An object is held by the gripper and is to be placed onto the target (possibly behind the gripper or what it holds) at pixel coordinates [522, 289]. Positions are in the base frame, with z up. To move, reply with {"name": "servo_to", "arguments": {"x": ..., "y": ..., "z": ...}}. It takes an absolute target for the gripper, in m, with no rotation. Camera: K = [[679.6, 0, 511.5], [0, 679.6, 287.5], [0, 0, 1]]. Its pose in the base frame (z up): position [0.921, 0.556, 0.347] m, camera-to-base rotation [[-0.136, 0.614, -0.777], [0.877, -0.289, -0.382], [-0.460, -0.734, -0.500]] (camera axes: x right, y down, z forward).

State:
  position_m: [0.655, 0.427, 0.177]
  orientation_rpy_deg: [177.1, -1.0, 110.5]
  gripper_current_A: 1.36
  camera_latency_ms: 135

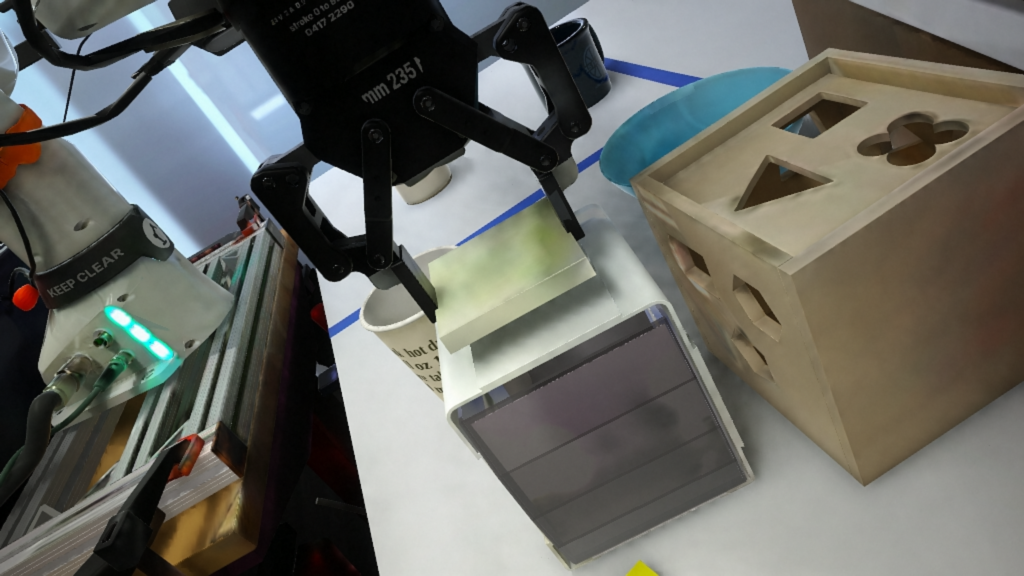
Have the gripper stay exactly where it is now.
{"name": "servo_to", "arguments": {"x": 0.655, "y": 0.427, "z": 0.177}}
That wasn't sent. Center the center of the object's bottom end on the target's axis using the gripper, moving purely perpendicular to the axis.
{"name": "servo_to", "arguments": {"x": 0.646, "y": 0.426, "z": 0.177}}
